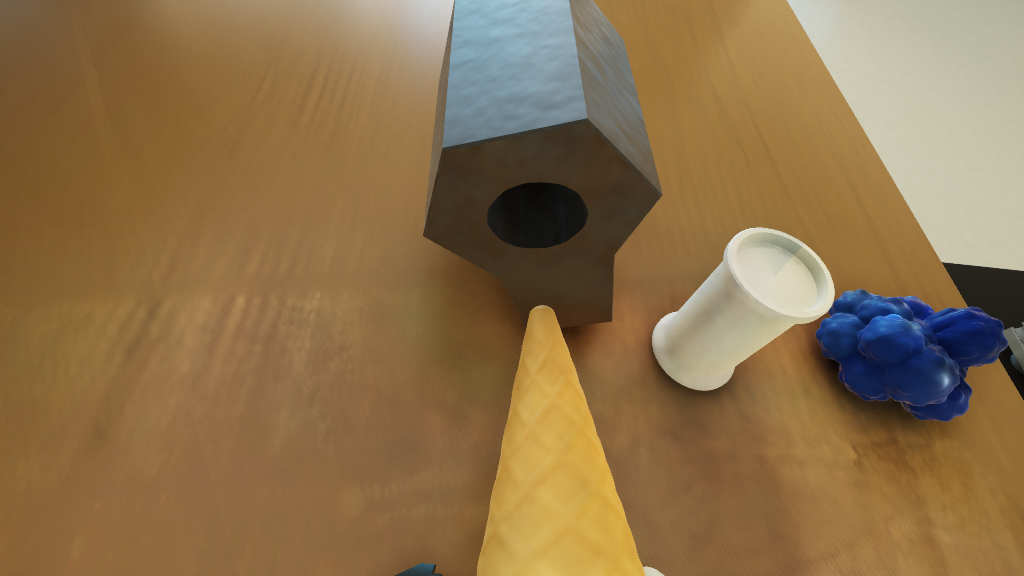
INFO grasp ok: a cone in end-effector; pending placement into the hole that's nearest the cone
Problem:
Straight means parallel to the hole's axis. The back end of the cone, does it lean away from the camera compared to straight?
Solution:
Yes
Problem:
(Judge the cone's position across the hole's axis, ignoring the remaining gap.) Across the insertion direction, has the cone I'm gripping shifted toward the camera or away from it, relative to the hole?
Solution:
It has shifted away from the camera.
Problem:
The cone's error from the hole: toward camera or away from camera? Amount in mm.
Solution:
Away from camera, 8.9 mm.
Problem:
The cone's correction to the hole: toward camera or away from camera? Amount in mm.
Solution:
Toward camera, 8.9 mm.
